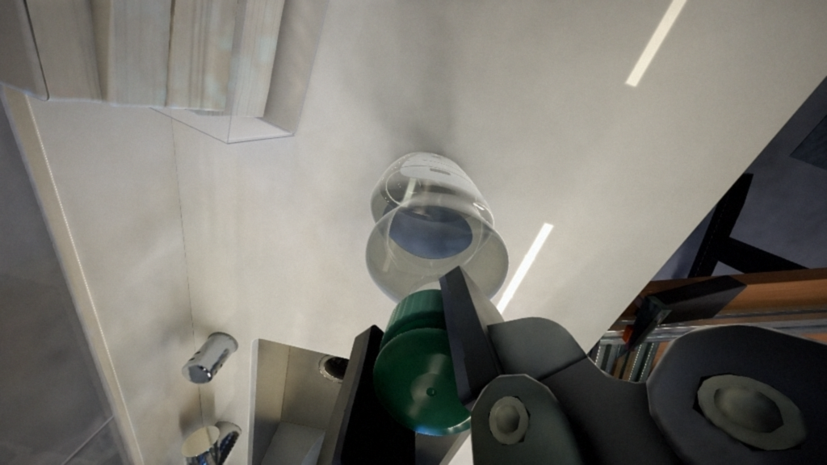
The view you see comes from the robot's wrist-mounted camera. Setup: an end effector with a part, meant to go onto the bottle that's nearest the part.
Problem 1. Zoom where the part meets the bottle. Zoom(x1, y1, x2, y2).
zoom(290, 195, 560, 465)
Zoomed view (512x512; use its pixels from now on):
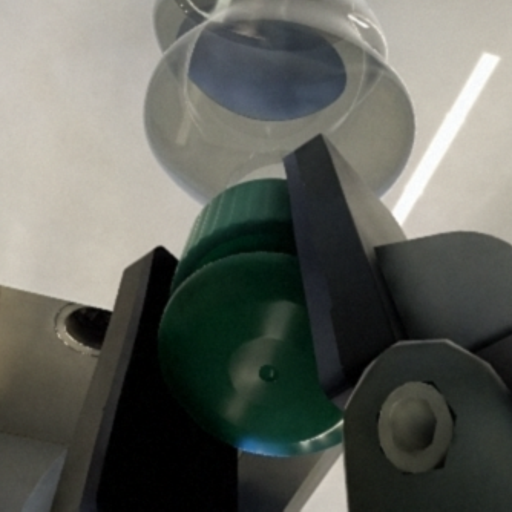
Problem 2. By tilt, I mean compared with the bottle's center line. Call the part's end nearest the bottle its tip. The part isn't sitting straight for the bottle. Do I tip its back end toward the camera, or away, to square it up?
Away
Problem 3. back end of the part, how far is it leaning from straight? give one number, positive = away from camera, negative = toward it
-12.7°
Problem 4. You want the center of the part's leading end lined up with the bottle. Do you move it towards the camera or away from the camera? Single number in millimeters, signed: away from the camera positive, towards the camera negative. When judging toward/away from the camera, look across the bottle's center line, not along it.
1.7
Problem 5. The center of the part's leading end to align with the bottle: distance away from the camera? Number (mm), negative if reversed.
1.7
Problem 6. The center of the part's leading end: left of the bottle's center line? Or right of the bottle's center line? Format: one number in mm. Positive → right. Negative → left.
-2.5
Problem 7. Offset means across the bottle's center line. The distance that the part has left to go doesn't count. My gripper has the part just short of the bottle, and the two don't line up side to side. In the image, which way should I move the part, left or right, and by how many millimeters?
Right, 2.5 mm
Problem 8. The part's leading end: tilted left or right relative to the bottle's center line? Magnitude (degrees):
3.9 degrees right
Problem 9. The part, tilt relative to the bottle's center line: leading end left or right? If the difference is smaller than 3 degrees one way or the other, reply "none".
Right
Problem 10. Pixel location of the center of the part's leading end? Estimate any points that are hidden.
[275, 261]
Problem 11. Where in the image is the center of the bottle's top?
[285, 198]
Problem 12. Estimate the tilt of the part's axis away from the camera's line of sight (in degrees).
34.3
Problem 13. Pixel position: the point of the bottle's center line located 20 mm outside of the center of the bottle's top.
[292, 281]
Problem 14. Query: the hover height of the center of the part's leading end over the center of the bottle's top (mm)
17.4
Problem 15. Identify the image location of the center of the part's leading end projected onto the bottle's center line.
[291, 268]
